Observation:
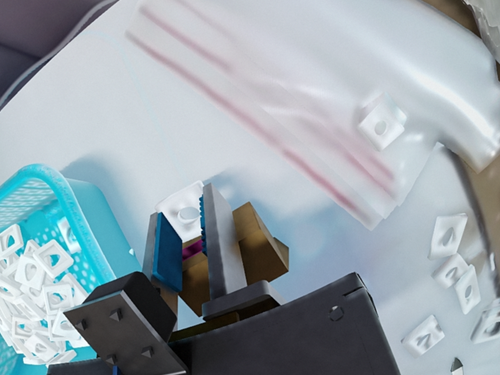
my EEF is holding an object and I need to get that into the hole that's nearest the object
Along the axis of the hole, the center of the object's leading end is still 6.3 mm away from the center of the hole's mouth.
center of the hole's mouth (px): x=203, y=244
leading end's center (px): x=202, y=232
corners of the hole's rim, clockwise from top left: x=178, y=252, x=228, y=224, x=230, y=234, x=177, y=263
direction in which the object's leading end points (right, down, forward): [0.54, 0.84, 0.10]
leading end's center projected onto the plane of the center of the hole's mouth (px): x=208, y=239
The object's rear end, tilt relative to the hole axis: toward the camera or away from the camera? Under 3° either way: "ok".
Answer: away
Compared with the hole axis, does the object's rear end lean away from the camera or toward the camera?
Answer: away
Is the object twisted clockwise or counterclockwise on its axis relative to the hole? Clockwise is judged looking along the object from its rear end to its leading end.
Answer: clockwise
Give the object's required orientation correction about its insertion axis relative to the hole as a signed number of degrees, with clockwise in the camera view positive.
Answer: -14°
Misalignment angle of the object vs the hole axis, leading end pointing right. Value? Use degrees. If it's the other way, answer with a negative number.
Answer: -1
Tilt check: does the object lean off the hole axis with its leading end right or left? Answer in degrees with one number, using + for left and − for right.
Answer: 1
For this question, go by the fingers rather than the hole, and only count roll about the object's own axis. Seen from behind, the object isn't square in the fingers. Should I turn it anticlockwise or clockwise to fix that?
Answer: anticlockwise
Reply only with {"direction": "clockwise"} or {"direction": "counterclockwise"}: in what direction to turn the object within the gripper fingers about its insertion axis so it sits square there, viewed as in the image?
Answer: {"direction": "counterclockwise"}
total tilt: 4°
